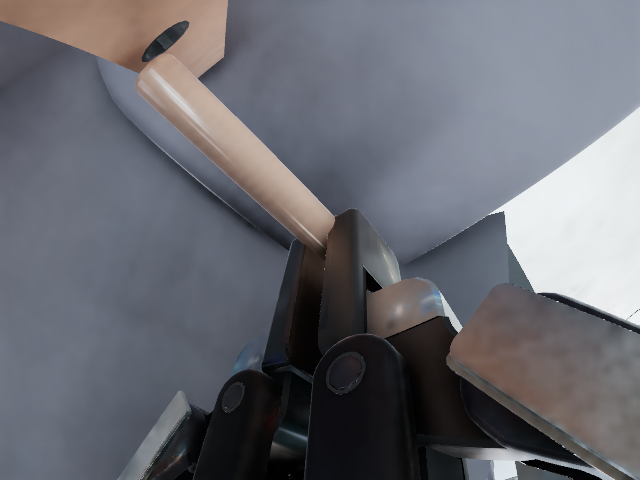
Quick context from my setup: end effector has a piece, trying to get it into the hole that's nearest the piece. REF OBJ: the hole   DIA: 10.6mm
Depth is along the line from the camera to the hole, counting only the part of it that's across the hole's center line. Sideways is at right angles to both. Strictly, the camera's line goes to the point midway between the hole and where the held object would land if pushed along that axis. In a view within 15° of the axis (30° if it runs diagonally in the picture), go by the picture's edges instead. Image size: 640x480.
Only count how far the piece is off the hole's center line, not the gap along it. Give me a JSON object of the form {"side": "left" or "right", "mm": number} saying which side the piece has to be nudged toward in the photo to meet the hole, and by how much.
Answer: {"side": "right", "mm": 5.9}
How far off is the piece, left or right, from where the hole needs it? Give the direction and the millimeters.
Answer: 5.9 mm left
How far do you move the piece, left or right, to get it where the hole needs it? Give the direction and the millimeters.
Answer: 5.9 mm right
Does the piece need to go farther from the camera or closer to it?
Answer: Farther from the camera, by 7.9 mm.
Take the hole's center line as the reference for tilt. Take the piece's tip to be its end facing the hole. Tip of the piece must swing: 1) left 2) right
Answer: 2
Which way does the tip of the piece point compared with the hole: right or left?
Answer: Left
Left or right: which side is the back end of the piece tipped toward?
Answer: Right
